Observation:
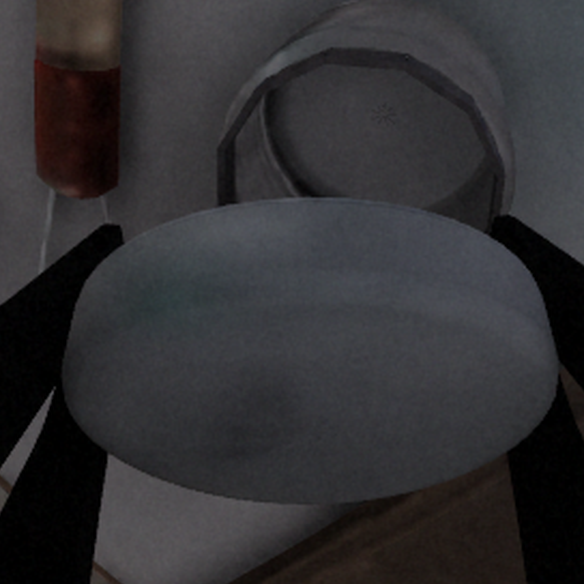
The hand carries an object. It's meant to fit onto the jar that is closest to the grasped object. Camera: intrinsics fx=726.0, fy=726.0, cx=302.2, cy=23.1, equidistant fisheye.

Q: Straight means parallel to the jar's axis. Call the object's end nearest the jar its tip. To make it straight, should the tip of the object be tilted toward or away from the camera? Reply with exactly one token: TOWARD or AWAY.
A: AWAY

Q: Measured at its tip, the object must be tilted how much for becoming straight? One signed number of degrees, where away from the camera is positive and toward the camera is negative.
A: +19°

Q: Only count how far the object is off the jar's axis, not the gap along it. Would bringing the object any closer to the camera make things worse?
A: No

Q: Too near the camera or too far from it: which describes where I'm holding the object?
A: Too far from it.

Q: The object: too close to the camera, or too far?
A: Too far

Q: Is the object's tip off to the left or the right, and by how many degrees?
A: The left, 16°

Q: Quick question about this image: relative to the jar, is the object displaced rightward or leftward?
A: It's displaced rightward.

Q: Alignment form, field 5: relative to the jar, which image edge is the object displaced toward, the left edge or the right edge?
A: Right edge
